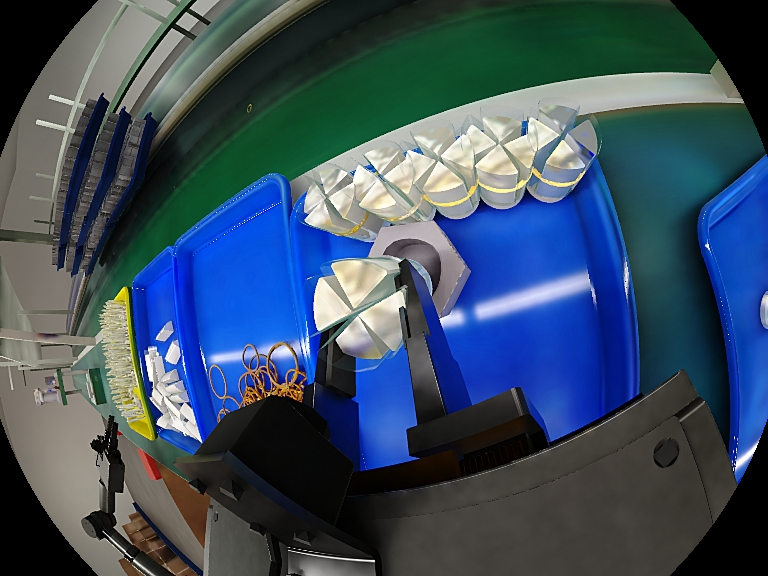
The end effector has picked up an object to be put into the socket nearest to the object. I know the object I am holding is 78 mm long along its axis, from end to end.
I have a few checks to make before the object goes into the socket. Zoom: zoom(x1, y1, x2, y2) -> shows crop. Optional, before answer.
zoom(310, 190, 490, 370)
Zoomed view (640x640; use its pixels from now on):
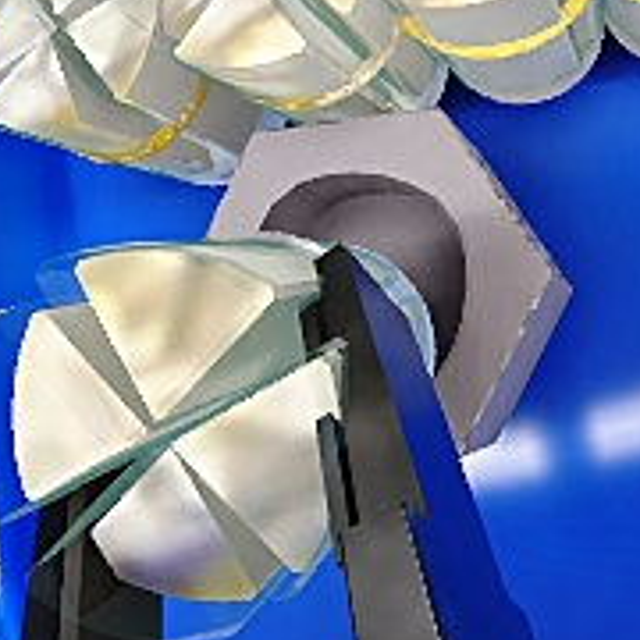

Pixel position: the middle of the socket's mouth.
[351, 287]

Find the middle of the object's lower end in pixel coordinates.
[332, 348]

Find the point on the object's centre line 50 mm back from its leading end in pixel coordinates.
[225, 403]

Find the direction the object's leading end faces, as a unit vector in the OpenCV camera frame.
[0.33, -0.14, 0.93]

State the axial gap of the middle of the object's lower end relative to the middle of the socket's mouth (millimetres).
8.1 mm

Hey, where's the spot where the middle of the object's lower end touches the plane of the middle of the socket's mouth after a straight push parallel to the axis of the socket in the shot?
[346, 349]

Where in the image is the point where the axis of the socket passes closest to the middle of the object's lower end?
[337, 283]

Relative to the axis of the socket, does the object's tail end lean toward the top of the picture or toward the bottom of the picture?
Down

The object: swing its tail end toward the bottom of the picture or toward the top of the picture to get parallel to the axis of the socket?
Up

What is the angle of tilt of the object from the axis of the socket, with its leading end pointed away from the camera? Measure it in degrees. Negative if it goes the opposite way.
5

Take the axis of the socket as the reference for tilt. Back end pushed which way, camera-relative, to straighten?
Away from the camera.
